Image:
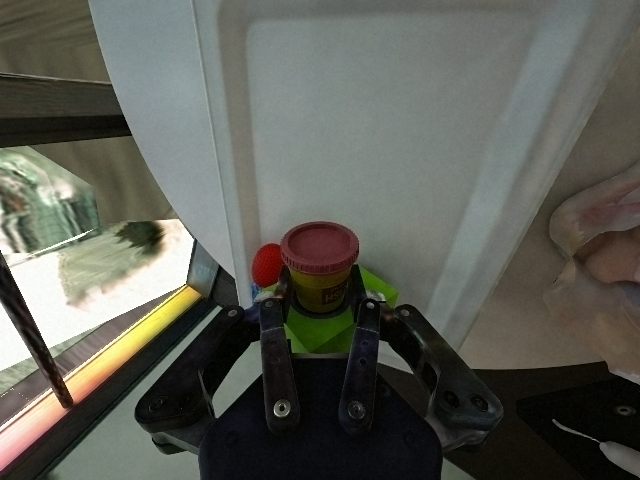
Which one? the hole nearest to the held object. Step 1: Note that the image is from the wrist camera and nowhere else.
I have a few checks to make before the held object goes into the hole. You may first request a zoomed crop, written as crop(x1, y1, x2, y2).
crop(240, 200, 380, 340)
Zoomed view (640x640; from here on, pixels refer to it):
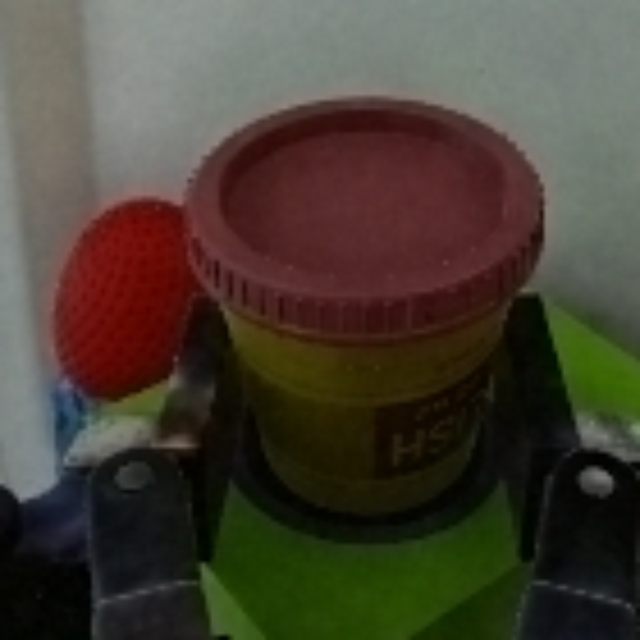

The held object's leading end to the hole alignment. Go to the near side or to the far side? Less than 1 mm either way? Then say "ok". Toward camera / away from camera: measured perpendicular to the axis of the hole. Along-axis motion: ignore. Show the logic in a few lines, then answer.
Leading end at (368, 428), hole at (363, 431)
Gap along the axis ≈ 2.9 mm
Pushed straight in, it lands at (367, 441)
Its miss has a component of 8.8 px to the near side
Scale that way ≈ 4.08 px/mm
Offset = 8.8 / 4.08 = 2.2 mm
Final answer: far side

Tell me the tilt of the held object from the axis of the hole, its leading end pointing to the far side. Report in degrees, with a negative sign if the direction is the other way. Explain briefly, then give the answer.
If it were straight, the held object would be seen about 47° from end-on
It's seen about 42° from end-on
Its rear end leans 47 - 42 = 5° to the near side, so its leading end points to the far side
Final answer: 5

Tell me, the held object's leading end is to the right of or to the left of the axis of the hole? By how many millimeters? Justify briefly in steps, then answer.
Leading end at (368, 428), hole at (363, 431)
Gap along the axis ≈ 2.9 mm
Pushed straight in, it lands at (367, 441)
Its miss has a component of 4.6 px right
Scale that way ≈ 5.8 px/mm
Offset = 4.6 / 5.8 = 0.8 mm
Final answer: 0.8 mm right

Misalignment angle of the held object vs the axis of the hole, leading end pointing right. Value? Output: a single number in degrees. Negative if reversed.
3

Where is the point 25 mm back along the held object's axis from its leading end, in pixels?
(366, 318)

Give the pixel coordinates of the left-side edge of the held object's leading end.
(261, 425)

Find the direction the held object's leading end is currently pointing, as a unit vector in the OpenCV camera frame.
[0.01, 0.82, 0.57]

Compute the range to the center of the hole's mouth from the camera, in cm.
19.2 cm
